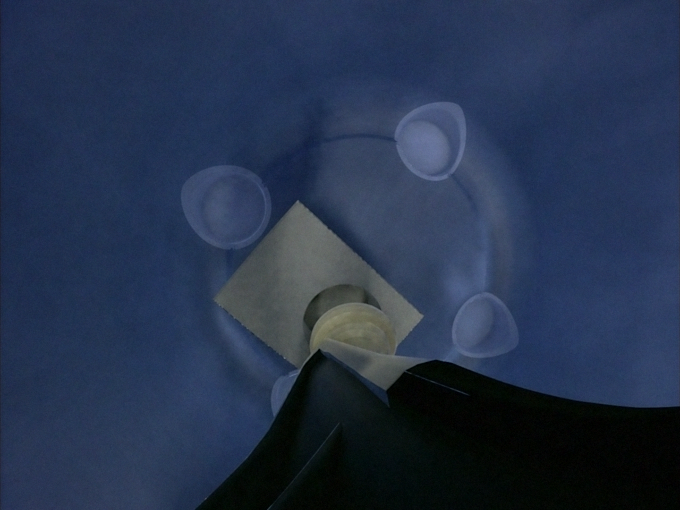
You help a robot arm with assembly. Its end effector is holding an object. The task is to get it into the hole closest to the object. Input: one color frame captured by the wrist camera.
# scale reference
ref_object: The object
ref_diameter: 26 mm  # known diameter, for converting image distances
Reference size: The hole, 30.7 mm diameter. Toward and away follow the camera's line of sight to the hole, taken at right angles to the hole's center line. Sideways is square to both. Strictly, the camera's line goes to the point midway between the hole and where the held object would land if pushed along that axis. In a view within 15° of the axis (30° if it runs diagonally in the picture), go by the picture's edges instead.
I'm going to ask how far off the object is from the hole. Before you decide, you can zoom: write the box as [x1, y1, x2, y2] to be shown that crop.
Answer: [270, 240, 450, 420]
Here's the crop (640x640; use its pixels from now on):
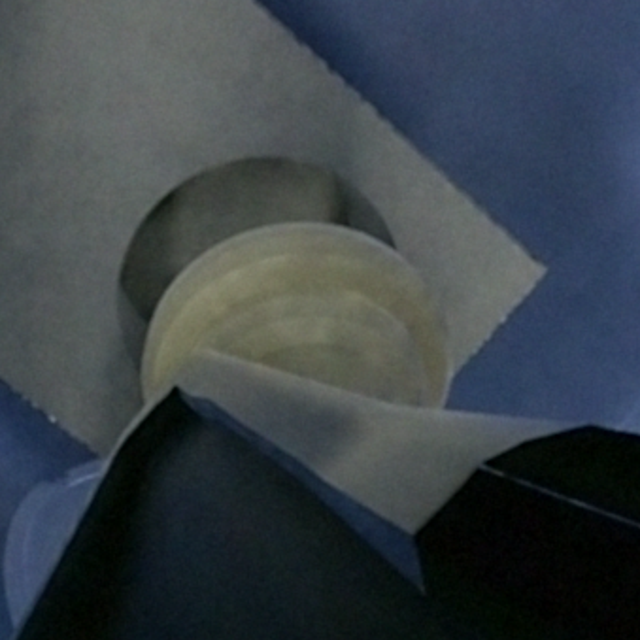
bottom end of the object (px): (295, 357)
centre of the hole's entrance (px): (262, 298)
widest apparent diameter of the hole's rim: 289 px
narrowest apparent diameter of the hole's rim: 268 px
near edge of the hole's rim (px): (196, 172)
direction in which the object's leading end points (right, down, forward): [-0.05, -0.22, 0.97]
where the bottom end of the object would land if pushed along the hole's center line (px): (256, 283)
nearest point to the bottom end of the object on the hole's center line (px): (302, 374)
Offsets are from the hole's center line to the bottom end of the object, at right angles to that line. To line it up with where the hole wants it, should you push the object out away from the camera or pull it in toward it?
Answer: Push out
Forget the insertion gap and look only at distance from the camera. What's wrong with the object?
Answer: Too close to the camera.
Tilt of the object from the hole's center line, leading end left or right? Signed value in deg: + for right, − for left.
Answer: +8
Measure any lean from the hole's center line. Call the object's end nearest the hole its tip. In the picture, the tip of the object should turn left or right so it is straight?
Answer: left
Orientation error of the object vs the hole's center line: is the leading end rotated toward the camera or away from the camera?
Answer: toward
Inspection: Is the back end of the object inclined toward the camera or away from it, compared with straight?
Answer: The back end is inclined 5° away from the camera.
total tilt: 10 degrees
